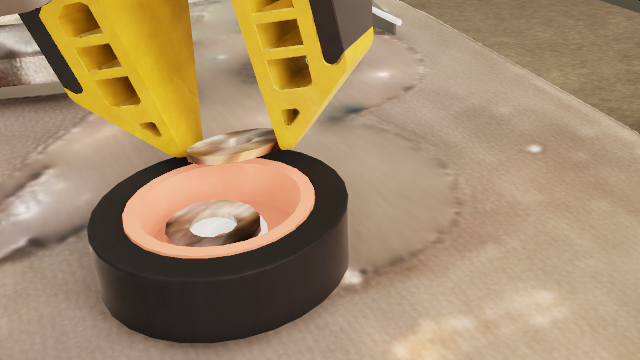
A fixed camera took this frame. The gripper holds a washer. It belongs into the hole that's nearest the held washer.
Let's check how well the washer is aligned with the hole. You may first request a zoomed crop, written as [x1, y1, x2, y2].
[90, 0, 450, 360]
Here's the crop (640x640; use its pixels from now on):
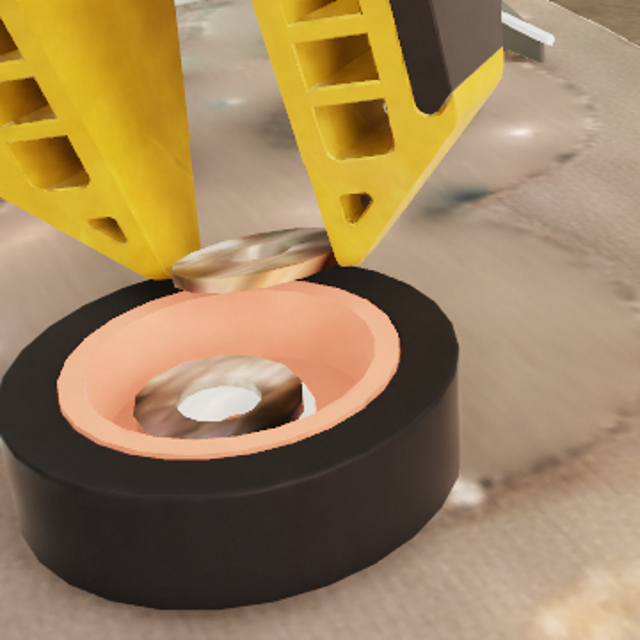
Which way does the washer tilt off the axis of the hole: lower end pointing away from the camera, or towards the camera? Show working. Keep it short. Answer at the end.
Lower end at (262, 265)
10 mm back along its center line: (250, 207)
If it were straight, that would be at (256, 211)
The difference has a component of 5.9 px away from the camera
At about 2.53 px/mm, that's 5.9 / 2.53 = 2.3 mm
Its tail end leans asin(2.3 / 10) = 13° that way, so its lower end points towards the camera
Final answer: Towards
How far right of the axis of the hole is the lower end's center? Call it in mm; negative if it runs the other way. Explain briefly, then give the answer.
Lower end at (262, 265), hole at (230, 357)
Gap along the axis ≈ 4.2 mm
Pushed straight in, it lands at (264, 287)
Its miss has a component of 41.5 px right
Scale that way ≈ 6.25 px/mm
Offset = 41.5 / 6.25 = 6.6 mm
Final answer: 6.6
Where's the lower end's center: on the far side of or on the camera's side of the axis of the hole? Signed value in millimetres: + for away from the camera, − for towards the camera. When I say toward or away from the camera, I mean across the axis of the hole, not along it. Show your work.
Lower end at (262, 265), hole at (230, 357)
Gap along the axis ≈ 4.2 mm
Pushed straight in, it lands at (264, 287)
Its miss has a component of 66.1 px away from the camera
Scale that way ≈ 3.01 px/mm
Offset = 66.1 / 3.01 = 22.0 mm
Final answer: 22.0
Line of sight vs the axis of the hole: 60°
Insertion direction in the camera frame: [0.04, 0.87, 0.49]
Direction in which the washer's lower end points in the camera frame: [0.17, 0.94, 0.29]
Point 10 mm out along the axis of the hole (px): (223, 301)
